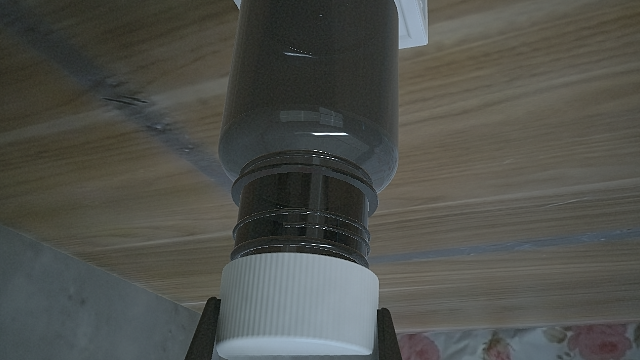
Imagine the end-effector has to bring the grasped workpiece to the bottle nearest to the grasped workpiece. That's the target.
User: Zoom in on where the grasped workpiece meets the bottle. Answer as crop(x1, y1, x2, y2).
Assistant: crop(170, 90, 440, 360)
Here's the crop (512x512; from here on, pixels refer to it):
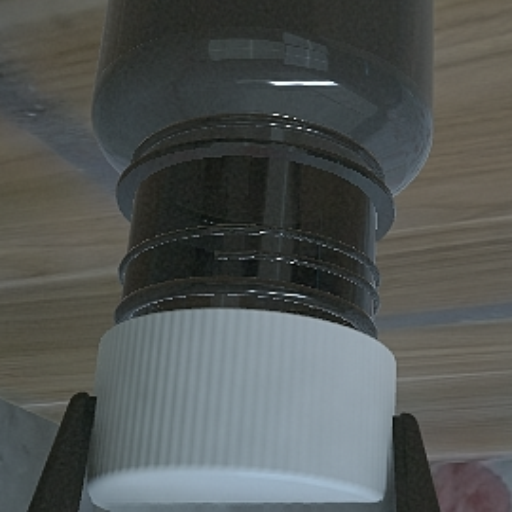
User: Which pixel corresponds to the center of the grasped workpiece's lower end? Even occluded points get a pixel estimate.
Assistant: [247, 357]
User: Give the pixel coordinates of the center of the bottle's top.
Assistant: [245, 338]
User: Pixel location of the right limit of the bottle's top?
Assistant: [378, 349]
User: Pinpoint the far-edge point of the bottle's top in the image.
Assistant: [242, 377]
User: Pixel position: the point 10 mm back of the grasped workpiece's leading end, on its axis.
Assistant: [242, 436]
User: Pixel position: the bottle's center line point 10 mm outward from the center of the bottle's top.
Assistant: [238, 417]
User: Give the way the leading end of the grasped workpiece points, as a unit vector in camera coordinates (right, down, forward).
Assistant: [0.05, -0.89, 0.44]
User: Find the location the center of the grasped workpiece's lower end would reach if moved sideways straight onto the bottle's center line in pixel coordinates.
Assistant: [244, 352]
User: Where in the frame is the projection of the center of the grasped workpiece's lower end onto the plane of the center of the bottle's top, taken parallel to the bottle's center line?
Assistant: [248, 344]
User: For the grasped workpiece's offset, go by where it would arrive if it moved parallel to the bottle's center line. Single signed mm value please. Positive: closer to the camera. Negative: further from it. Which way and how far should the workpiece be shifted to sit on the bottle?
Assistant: 2
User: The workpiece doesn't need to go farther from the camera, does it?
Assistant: No, it doesn't.
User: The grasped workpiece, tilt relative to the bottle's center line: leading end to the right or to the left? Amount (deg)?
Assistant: left, 0.5°
